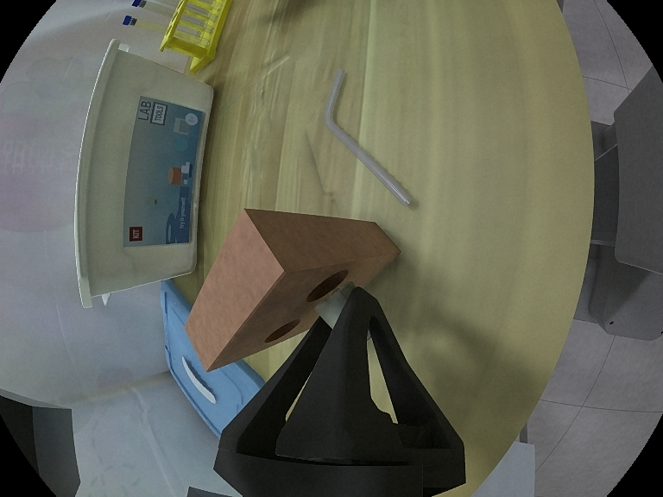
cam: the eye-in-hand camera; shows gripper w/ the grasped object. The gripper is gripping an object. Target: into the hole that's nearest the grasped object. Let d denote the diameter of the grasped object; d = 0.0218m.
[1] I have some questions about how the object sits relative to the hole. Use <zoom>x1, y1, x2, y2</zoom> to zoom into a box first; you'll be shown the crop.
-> <zoom>280, 240, 380, 340</zoom>
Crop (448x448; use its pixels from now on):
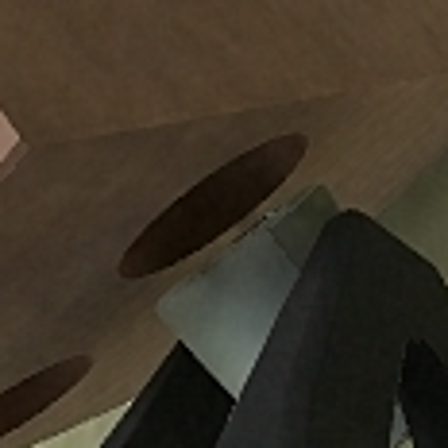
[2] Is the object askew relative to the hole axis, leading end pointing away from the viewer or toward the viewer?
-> Toward
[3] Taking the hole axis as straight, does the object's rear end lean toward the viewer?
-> No
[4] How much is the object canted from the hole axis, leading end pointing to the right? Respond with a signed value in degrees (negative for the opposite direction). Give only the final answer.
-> -0.9
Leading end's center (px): [235, 241]
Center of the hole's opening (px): [214, 208]
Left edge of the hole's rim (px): [120, 278]
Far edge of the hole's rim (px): [230, 229]
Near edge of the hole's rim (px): [196, 183]
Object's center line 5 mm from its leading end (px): [265, 279]
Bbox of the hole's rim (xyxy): [117, 133, 308, 279]
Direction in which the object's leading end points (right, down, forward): [-0.61, -0.78, 0.10]
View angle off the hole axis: 76.2 degrees
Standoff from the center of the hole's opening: 3.5 mm
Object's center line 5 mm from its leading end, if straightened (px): [264, 279]
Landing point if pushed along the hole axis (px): [215, 214]
